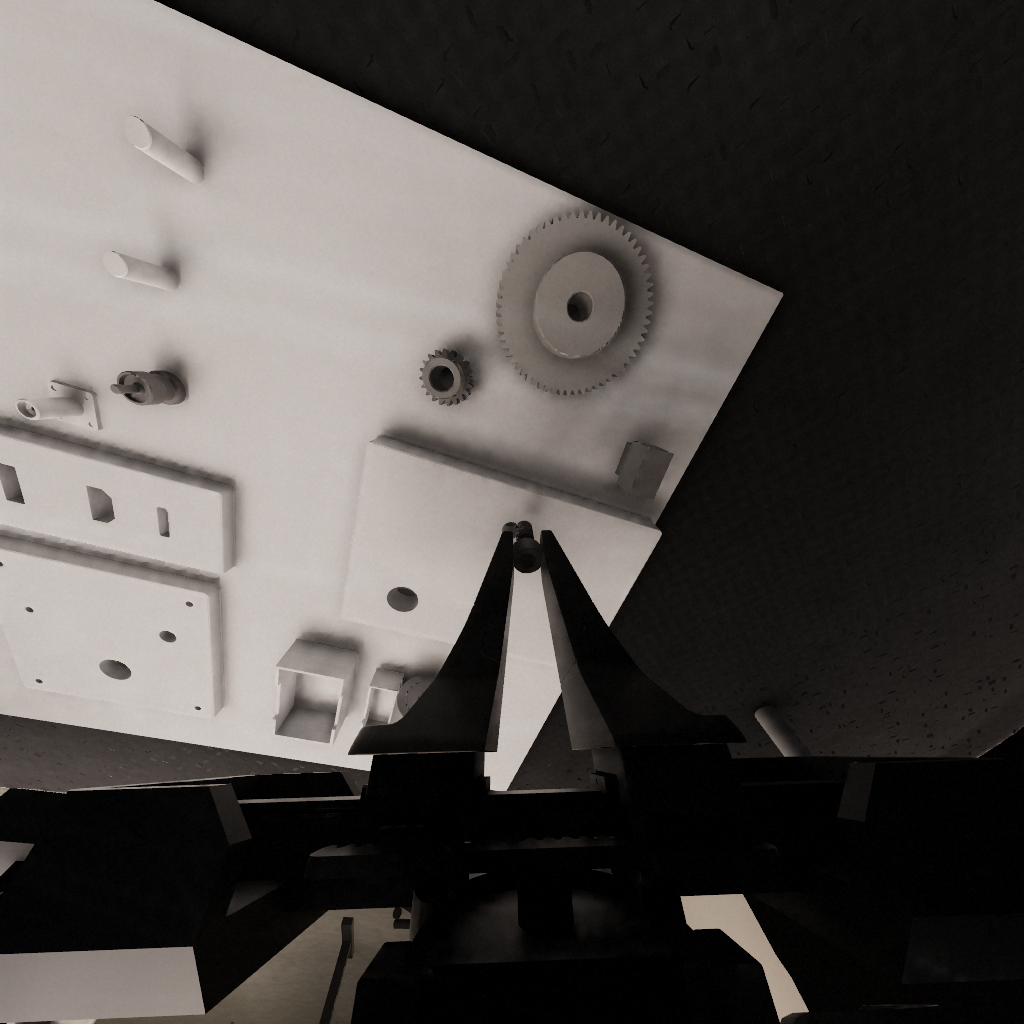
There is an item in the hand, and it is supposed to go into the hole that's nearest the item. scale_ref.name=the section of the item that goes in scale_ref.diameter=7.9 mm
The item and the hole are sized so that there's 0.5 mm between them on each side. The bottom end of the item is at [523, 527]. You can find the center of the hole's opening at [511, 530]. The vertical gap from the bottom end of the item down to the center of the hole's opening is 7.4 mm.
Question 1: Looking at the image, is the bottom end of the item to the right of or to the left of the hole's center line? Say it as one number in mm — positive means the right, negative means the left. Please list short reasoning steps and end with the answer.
Leading end at [523, 527], hole at [511, 530]
Gap along the axis ≈ 7.4 mm
Pushed straight in, it lands at [522, 520]
Its miss has a component of 12.6 px to the right
Scale that way ≈ 2.0 px/mm
Offset = 12.6 / 2.0 = 6.3 mm
Final answer: +6.3

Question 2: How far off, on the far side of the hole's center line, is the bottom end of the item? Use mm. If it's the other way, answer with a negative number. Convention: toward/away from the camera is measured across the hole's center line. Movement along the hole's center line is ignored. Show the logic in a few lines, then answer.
Leading end at [523, 527], hole at [511, 530]
Gap along the axis ≈ 7.4 mm
Pushed straight in, it lands at [522, 520]
Its miss has a component of 8.4 px nearer to the camera
Scale that way ≈ 1.8 px/mm
Offset = 8.4 / 1.8 = 4.7 mm
Final answer: -4.7
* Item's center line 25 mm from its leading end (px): [527, 556]
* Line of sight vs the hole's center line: 27°
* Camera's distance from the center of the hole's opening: 15.8 cm
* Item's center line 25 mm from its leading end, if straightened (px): [527, 554]
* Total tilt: 2°
